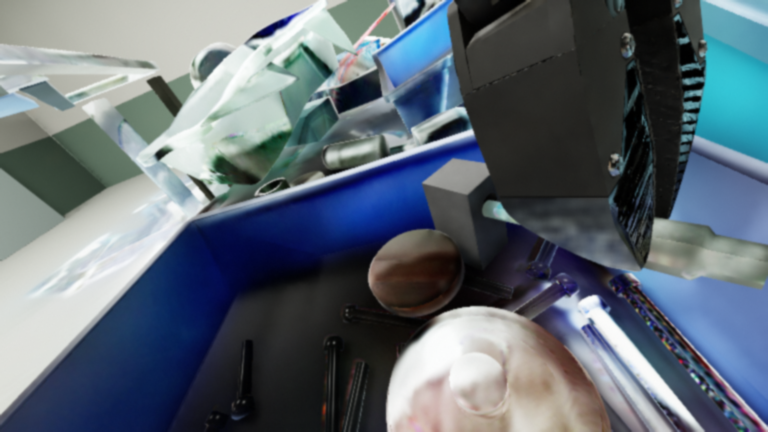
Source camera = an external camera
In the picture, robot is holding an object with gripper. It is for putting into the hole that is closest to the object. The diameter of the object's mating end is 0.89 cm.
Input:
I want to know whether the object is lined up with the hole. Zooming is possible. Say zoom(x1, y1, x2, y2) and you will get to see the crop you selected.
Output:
zoom(420, 160, 520, 260)
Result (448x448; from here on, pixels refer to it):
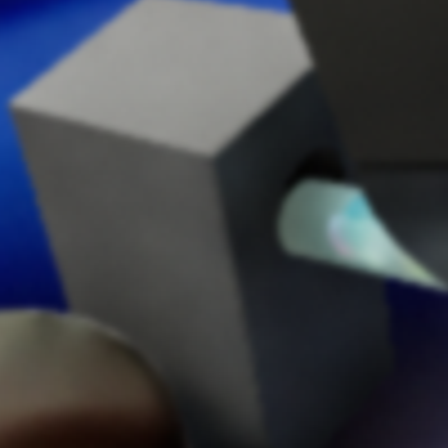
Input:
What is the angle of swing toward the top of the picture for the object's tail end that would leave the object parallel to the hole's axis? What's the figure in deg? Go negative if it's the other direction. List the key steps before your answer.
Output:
Leading end at [302, 216]
10 mm back along its center line: [381, 233]
If it were straight, that would be at [382, 239]
The difference has a component of 5.4 px toward the top of the picture
At about 9.1 px/mm, that's 5.4 / 9.1 = 0.6 mm
Its tail end leans asin(0.6 / 10) = 3° that way, so its leading end points toward the bottom of the picture
So: -3
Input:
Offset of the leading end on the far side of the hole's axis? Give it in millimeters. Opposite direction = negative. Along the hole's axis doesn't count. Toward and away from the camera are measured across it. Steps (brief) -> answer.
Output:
Leading end at [302, 216], hole at [312, 199]
Gap along the axis ≈ 2.7 mm
Pushed straight in, it lands at [282, 211]
Its miss has a component of 25.1 px nearer to the camera
Scale that way ≈ 4.35 px/mm
Offset = 25.1 / 4.35 = 5.8 mm
So: -5.8
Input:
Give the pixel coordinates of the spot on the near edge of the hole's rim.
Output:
[284, 191]
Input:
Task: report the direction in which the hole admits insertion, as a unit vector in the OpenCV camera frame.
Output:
[-0.61, -0.27, 0.74]
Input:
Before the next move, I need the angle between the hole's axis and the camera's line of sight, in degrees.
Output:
61°
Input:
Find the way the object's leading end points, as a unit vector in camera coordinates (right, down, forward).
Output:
[-0.58, -0.21, 0.79]
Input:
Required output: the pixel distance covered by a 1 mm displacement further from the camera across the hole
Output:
4.2
